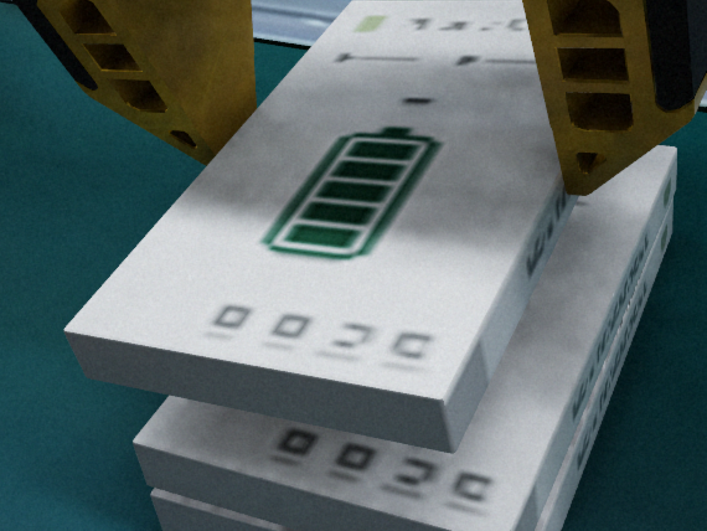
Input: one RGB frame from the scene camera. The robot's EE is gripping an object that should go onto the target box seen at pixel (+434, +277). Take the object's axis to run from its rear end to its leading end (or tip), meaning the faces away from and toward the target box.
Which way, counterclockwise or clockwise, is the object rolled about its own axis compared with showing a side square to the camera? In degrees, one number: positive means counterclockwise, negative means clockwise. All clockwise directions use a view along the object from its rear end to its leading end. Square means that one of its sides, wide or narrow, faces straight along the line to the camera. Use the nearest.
-31
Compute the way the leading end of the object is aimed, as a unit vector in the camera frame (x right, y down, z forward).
[0.24, 0.79, 0.57]
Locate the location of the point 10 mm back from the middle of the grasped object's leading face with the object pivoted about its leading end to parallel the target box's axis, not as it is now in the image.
(391, 157)
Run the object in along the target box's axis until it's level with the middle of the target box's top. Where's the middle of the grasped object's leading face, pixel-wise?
(407, 272)
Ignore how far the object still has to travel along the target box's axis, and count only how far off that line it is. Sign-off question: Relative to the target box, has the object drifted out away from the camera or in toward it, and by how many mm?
Out away from the camera, 3.1 mm
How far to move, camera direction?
3.1 mm toward the camera.
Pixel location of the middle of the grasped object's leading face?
(396, 196)
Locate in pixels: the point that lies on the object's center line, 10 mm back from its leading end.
(387, 158)
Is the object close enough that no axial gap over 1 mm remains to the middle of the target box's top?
no
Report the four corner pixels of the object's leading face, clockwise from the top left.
(361, 42), (652, 46), (455, 456), (84, 379)
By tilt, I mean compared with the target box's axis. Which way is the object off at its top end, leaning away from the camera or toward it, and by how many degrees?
Toward the camera, 2°
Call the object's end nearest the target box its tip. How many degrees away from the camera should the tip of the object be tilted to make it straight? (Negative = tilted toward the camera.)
-2°
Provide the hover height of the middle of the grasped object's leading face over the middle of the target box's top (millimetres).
20.7
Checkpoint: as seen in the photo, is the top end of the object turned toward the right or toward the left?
left
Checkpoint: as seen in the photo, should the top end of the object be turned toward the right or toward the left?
right
